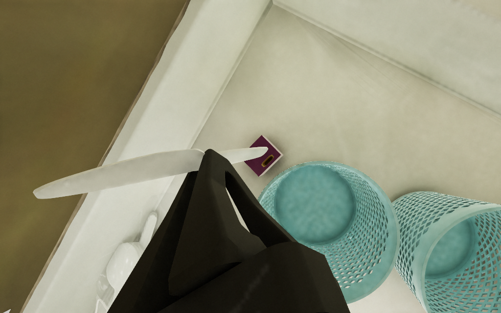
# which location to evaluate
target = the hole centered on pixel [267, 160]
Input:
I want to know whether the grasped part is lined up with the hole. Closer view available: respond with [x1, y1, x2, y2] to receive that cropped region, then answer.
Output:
[220, 120, 320, 220]
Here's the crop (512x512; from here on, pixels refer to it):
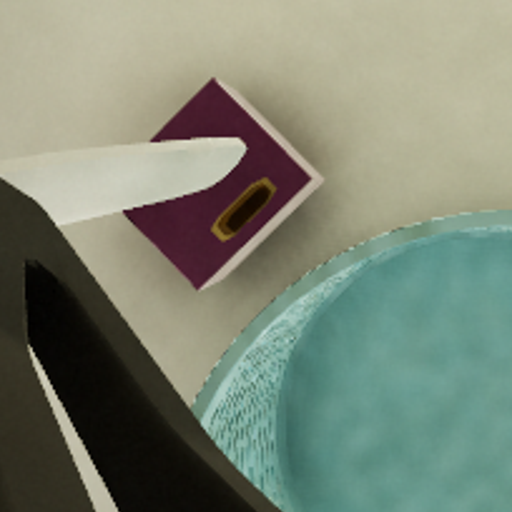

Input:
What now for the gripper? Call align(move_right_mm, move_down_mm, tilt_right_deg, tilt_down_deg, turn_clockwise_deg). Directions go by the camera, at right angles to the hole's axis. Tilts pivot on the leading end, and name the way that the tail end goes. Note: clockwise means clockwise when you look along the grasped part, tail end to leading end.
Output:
align(-1.9, 7.9, 13, -4, 0)

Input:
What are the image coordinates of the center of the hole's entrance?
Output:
(244, 209)

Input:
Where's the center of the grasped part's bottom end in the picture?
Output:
(229, 162)

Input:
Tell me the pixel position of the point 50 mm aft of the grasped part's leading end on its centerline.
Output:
(88, 183)

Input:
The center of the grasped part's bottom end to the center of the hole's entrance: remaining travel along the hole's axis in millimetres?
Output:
Unclear when looking along the axis: about 31 to 58 mm. A look from the side would help.

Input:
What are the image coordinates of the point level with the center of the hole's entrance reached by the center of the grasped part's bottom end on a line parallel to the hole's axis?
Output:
(254, 165)

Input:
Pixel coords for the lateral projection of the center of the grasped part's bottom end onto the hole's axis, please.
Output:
(217, 212)

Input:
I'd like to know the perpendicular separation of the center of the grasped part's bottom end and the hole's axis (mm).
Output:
8.2 mm
